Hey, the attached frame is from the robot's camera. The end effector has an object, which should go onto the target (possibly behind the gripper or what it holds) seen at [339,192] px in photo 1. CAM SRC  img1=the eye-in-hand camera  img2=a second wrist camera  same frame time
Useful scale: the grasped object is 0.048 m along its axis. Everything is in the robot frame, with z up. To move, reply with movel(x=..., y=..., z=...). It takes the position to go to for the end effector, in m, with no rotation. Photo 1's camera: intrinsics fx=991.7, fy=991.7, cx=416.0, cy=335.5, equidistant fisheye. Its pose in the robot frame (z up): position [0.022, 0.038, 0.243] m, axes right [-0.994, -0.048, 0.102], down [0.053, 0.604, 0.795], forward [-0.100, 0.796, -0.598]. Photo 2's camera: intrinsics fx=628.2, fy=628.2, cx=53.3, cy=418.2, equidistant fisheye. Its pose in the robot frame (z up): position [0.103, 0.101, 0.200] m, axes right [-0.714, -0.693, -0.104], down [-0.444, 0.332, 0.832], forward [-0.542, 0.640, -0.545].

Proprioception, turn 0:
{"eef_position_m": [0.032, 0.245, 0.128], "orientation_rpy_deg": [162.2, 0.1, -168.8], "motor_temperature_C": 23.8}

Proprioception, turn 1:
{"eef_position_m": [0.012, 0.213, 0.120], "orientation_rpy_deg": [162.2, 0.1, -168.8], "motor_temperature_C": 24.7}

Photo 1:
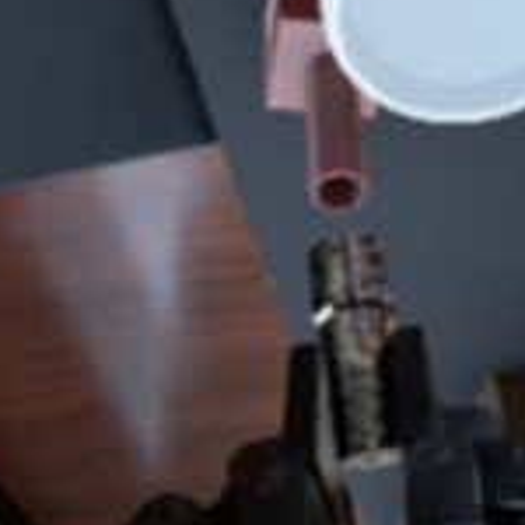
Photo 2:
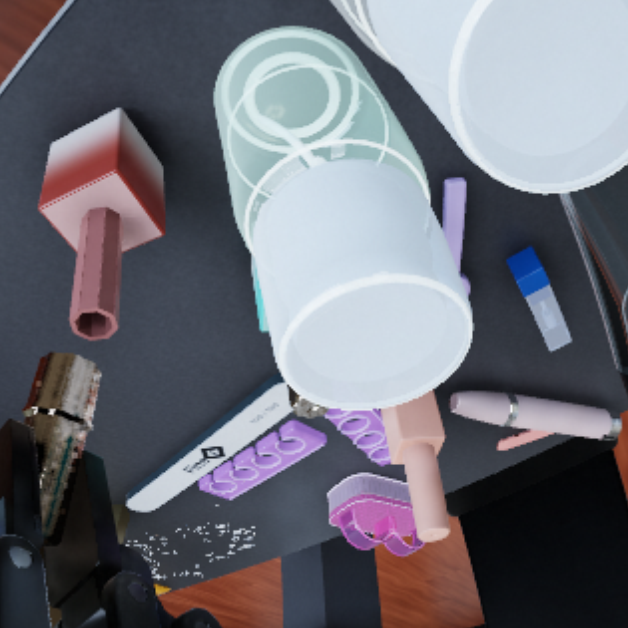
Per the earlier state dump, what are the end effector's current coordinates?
[0.012, 0.213, 0.120]
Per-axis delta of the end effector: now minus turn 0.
[-0.020, -0.032, -0.008]
